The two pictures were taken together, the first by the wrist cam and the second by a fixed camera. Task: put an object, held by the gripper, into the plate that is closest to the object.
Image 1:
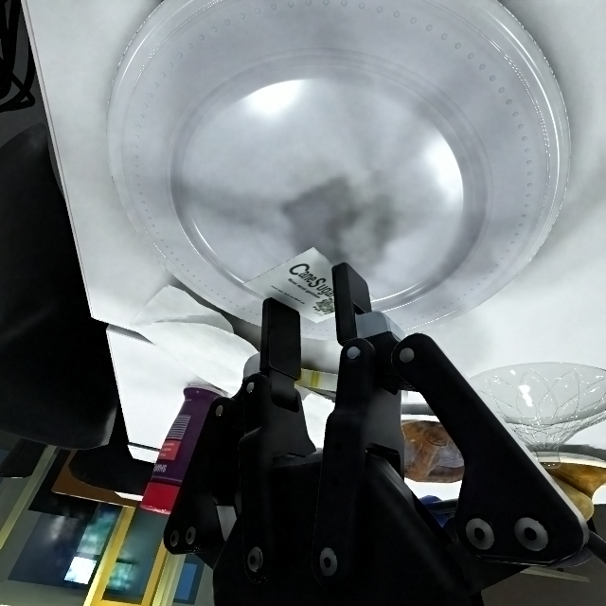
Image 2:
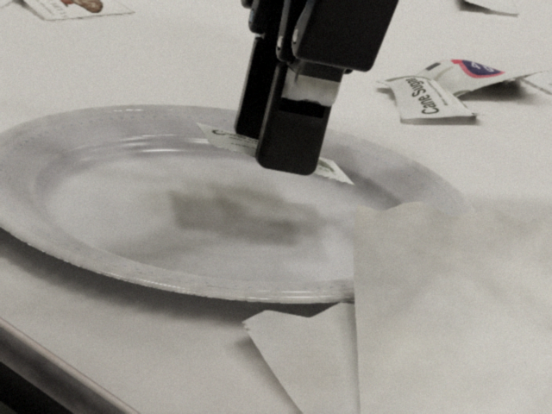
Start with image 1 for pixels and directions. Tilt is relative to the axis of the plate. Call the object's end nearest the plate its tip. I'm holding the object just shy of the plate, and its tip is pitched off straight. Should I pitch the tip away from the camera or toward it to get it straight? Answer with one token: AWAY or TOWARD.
AWAY
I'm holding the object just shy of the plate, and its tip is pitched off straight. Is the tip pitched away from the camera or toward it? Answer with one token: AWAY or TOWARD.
TOWARD
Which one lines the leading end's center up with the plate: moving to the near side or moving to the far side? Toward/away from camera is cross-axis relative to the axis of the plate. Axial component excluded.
near side
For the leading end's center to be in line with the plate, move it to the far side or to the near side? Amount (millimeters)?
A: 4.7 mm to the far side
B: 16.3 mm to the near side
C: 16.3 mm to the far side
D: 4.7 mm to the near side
B
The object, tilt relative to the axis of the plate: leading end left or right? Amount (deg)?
14° left
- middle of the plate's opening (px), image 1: x=318, y=238
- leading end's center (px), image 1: x=314, y=291
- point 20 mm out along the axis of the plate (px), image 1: x=312, y=270
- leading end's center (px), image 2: x=273, y=154
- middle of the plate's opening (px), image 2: x=226, y=190
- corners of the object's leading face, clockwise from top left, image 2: x=191, y=122, x=332, y=162, x=357, y=187, x=210, y=146
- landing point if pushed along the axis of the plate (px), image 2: x=267, y=202
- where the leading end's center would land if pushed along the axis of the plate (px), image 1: x=318, y=262
